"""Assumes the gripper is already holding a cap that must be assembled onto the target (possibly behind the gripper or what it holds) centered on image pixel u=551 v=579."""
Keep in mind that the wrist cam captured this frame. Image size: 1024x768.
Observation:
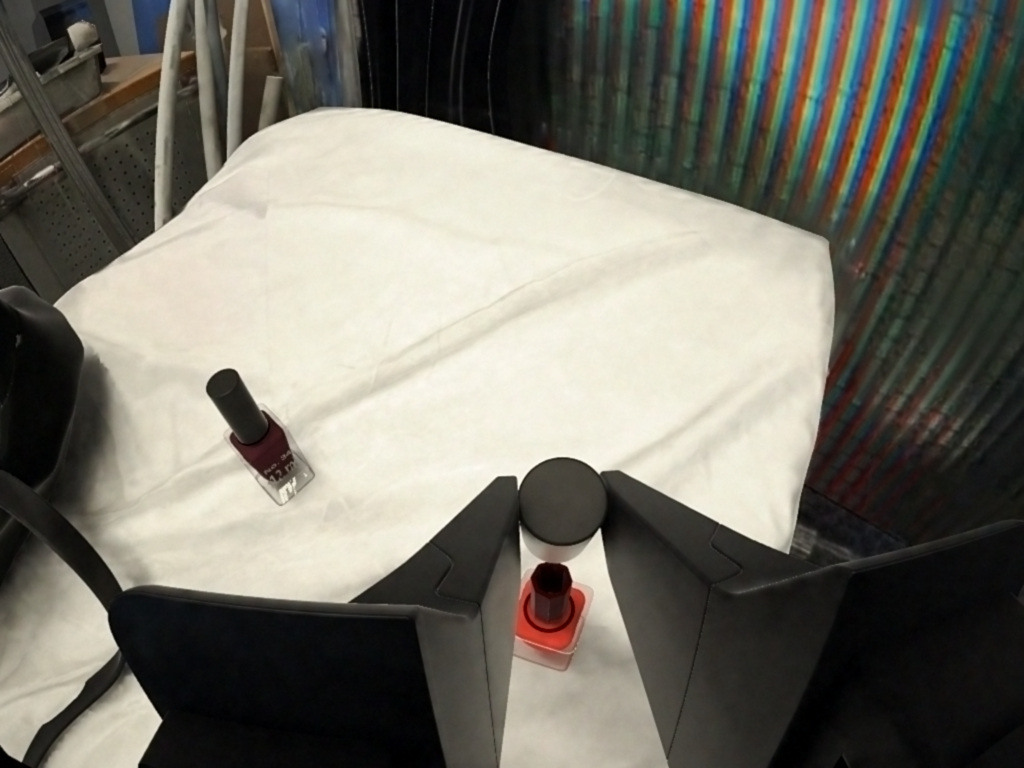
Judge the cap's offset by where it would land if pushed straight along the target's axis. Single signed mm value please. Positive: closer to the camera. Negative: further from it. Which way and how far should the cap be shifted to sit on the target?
0.6
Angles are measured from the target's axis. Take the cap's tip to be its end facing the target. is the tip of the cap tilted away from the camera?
yes
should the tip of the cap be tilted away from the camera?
no
